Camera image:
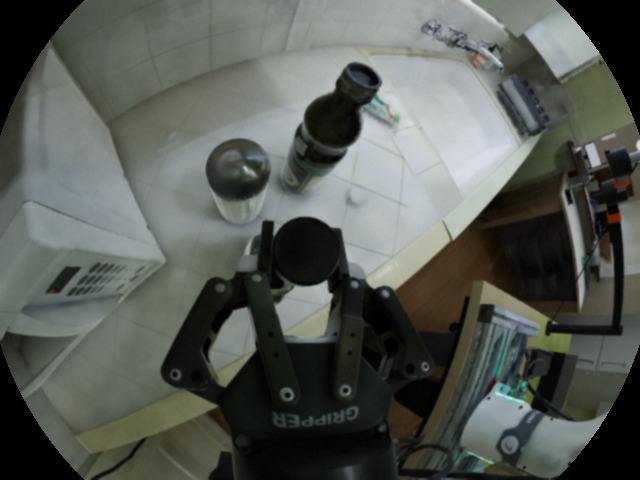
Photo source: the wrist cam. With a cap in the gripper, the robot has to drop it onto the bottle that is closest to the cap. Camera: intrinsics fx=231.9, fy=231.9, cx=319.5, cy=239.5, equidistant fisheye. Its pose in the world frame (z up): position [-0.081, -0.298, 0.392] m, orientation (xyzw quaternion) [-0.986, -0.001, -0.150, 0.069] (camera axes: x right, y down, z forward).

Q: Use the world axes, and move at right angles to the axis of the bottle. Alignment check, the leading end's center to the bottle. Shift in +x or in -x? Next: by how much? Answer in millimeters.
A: 13.0 mm -x

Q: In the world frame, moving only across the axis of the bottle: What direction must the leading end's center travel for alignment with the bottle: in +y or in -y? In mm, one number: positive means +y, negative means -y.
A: -8.8

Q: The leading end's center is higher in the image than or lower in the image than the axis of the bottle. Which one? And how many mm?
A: 9.0 mm higher

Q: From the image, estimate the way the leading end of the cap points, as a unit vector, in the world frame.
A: [0.04, -0.04, -1.00]

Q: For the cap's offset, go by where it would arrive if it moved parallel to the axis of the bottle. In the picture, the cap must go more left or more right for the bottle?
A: More left
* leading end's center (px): (302, 253)
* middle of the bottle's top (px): (276, 268)
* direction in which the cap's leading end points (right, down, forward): [-0.26, 0.18, 0.95]

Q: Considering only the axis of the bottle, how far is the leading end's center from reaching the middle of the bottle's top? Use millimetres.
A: Can't tell exactly when looking along the axis: probably 19 to 37 mm. A side view would help.
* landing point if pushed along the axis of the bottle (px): (293, 257)
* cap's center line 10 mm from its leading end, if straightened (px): (306, 252)
